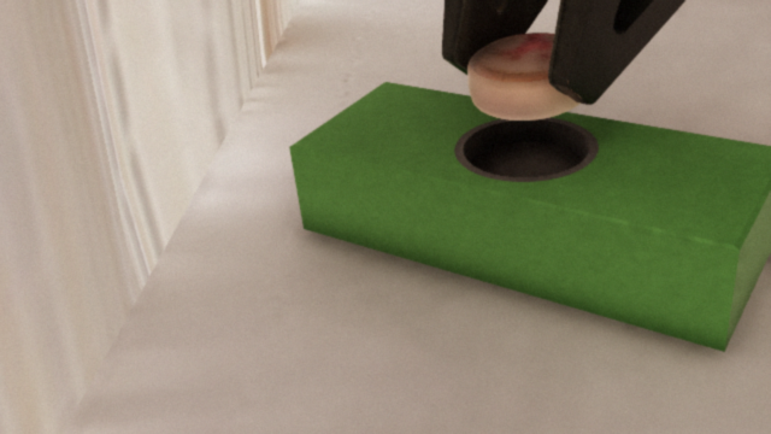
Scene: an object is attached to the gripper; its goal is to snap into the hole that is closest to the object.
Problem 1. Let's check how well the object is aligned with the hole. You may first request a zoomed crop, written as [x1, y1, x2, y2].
[430, 10, 650, 230]
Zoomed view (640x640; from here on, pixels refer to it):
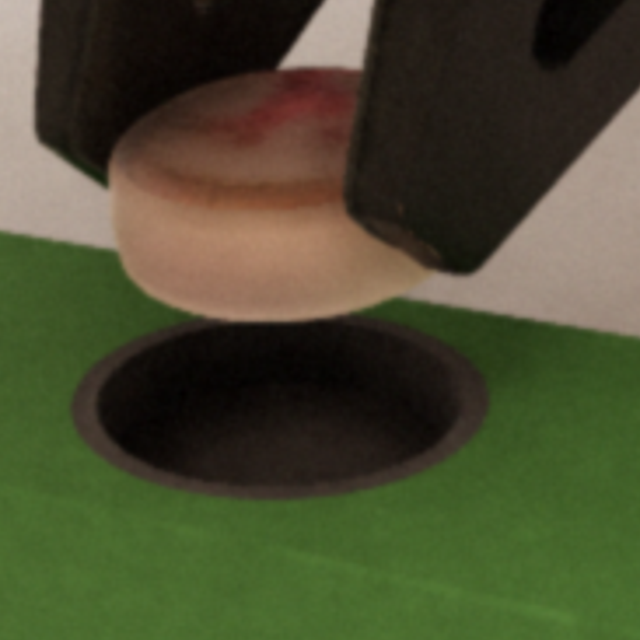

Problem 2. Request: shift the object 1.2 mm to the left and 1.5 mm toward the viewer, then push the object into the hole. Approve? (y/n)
No. Tilt the object's top 3.0° to the right and 2.4° away from the viewer, pivoting on its lower end. Then make that move, and slide it straight in.
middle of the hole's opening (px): (277, 397)
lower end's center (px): (290, 250)
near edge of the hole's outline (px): (277, 486)
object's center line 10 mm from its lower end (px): (282, 129)
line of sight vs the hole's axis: 62.6°
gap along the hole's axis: 11.9 mm
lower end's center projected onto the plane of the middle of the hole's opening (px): (291, 389)
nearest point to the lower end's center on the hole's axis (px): (275, 258)
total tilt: 3.9°
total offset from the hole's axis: 1.9 mm
